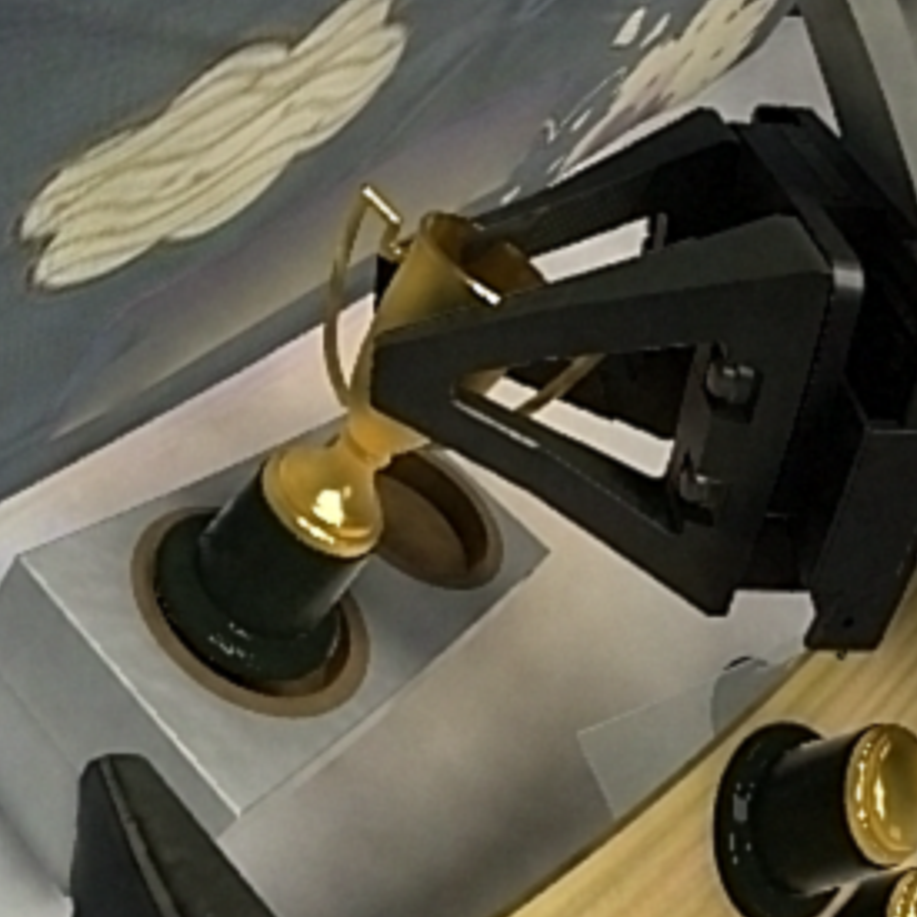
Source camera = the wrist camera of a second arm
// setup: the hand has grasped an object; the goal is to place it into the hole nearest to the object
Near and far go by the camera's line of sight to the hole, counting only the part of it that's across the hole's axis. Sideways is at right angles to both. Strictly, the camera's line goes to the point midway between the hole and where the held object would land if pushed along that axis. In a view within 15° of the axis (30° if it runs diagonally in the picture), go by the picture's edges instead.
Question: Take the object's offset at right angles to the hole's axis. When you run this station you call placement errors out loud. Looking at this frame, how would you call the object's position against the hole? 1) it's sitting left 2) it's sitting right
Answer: 1
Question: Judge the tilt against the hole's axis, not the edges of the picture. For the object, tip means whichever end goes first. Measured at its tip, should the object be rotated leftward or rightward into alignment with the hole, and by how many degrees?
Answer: Rightward, 2°
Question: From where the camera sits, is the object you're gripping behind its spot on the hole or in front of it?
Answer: In front
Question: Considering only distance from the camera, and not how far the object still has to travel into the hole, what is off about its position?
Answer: It is too close to the camera
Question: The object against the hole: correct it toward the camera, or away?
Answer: away
